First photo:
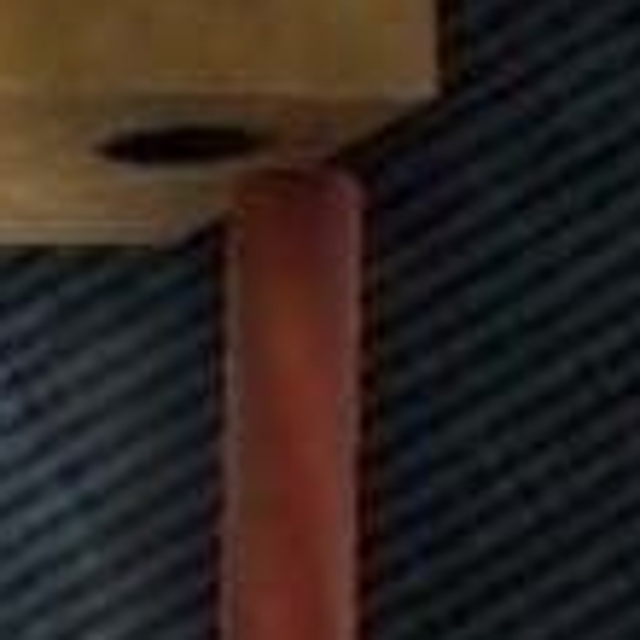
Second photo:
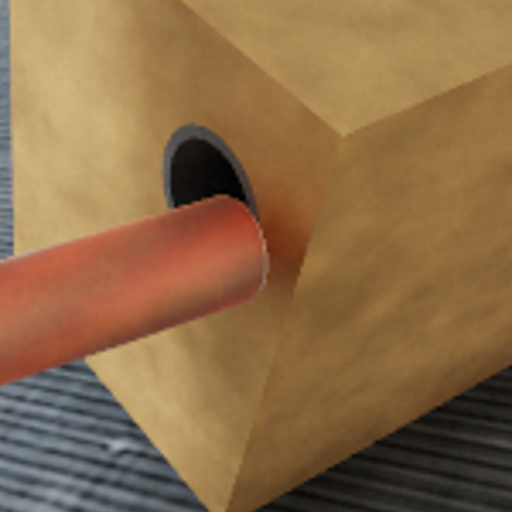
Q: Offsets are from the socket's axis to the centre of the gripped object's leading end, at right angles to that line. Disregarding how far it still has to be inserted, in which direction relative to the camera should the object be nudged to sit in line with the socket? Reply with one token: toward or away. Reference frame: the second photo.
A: away
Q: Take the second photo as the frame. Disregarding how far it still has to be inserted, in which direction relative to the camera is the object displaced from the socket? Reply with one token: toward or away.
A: toward
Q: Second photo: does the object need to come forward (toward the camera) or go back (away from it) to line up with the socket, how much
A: back, 5.6 mm
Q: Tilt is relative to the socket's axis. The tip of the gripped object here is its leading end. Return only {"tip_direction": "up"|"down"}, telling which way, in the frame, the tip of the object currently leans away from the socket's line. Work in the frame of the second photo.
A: {"tip_direction": "down"}
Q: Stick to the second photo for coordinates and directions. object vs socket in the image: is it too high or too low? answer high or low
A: low
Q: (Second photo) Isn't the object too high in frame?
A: No
